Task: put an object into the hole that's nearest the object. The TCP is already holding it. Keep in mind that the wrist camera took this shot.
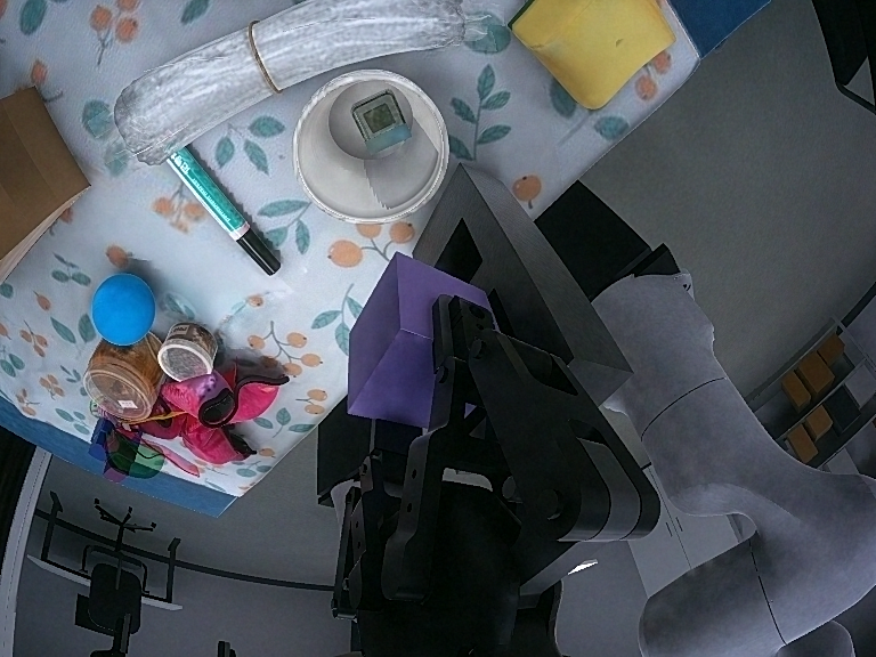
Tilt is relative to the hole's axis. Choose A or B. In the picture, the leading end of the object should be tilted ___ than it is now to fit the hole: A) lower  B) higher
B
